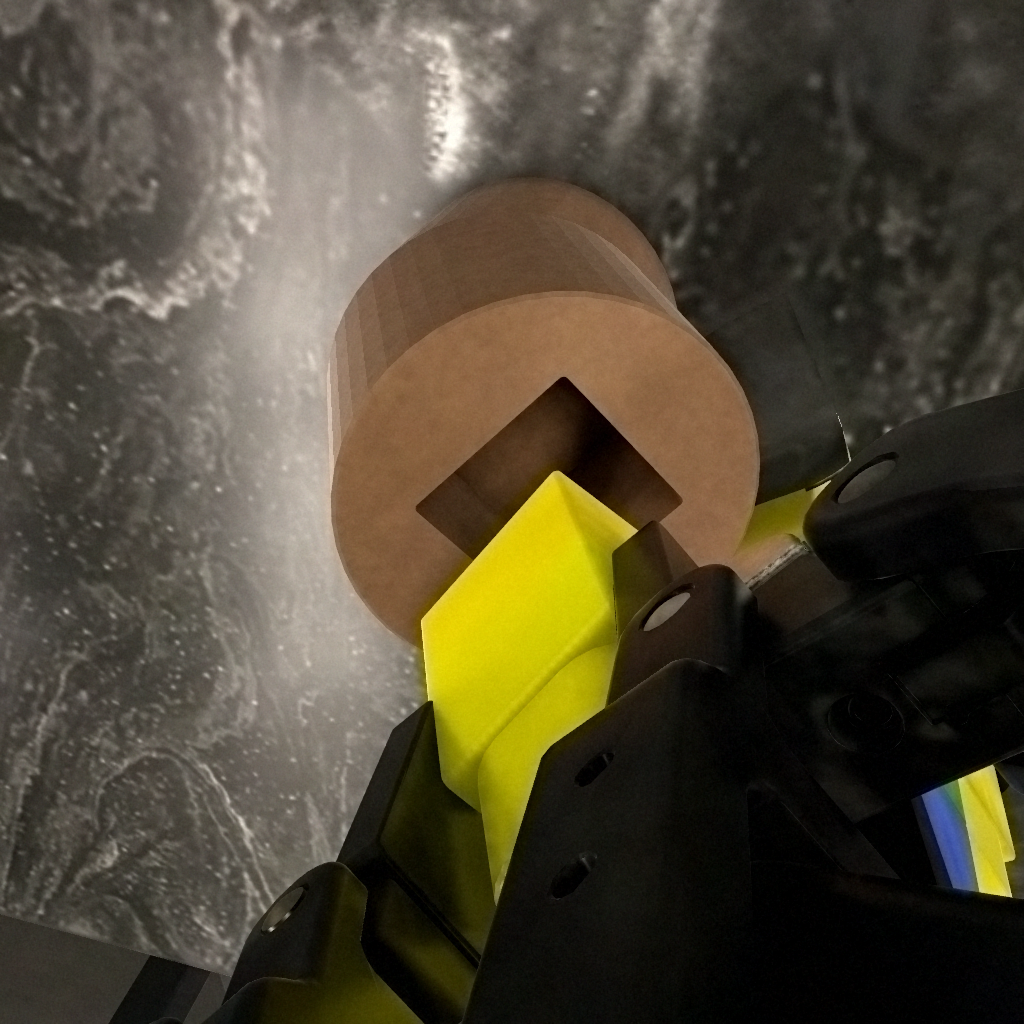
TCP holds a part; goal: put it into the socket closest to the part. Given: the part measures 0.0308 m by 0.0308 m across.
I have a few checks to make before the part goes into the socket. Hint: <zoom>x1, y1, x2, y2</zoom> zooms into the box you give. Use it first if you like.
<zoom>290, 260, 790, 760</zoom>
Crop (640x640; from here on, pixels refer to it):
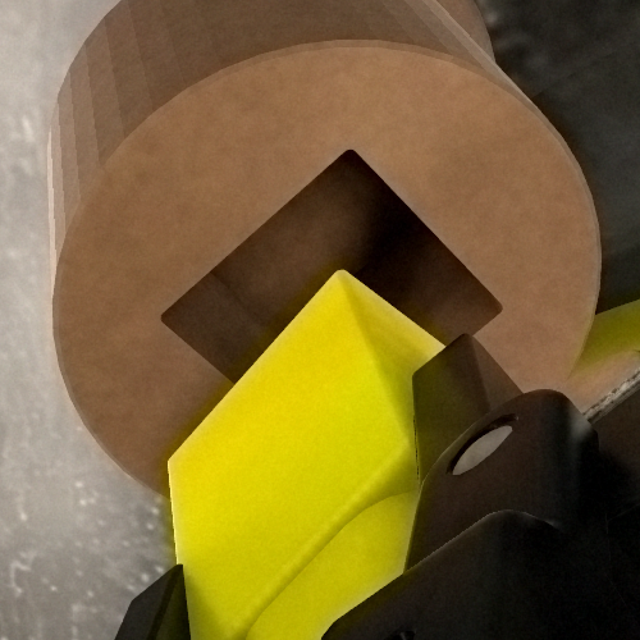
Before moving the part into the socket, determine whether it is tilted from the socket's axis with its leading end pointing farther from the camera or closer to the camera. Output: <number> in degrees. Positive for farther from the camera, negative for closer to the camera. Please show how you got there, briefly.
Leading end at [351, 437]
20 mm back along its center line: [384, 534]
If it were straight, that would be at [391, 546]
The difference has a component of 12.8 px closer to the camera
At about 7.44 px/mm, that's 12.8 / 7.44 = 1.7 mm
Its rear end leans asin(1.7 / 20) = 5° that way, so its leading end points farther from the camera
Answer: 5
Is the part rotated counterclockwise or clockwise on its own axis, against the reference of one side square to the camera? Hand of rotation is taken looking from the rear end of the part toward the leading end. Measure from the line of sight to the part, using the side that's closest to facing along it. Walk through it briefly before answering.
Across its leading end, its midline runs from [266, 528] to [440, 341]
Square to the camera, that would run from [226, 480] to [477, 394]
So it's rolled about 32° counterclockwise
Answer: Counterclockwise
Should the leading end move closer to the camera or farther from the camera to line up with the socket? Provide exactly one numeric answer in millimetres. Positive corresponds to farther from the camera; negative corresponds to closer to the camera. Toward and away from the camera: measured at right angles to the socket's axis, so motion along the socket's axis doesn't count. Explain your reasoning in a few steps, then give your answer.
Leading end at [351, 437], socket at [335, 313]
Gap along the axis ≈ 19.4 mm
Pushed straight in, it lands at [319, 352]
Its miss has a component of 31.2 px farther from the camera
Scale that way ≈ 6.65 px/mm
Offset = 31.2 / 6.65 = 4.7 mm
Answer: -4.7
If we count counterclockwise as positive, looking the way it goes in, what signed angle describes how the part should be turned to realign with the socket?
-7°
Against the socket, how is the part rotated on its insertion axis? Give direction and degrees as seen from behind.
Anticlockwise 7°
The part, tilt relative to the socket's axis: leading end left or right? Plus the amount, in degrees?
Right, 1 degree
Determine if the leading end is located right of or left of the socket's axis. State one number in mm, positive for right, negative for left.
-3.7
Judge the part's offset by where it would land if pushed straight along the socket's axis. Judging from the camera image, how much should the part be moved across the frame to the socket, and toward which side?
3.7 mm toward the right
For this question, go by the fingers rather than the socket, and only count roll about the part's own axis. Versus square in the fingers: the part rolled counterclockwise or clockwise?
Counterclockwise
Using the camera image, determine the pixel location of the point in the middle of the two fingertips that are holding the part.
[366, 547]
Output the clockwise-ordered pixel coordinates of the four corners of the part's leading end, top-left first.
[339, 265], [534, 412], [361, 589], [164, 462]
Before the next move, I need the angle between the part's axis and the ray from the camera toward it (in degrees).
32 degrees
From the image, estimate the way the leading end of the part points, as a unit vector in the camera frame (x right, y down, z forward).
[-0.13, -0.42, 0.90]
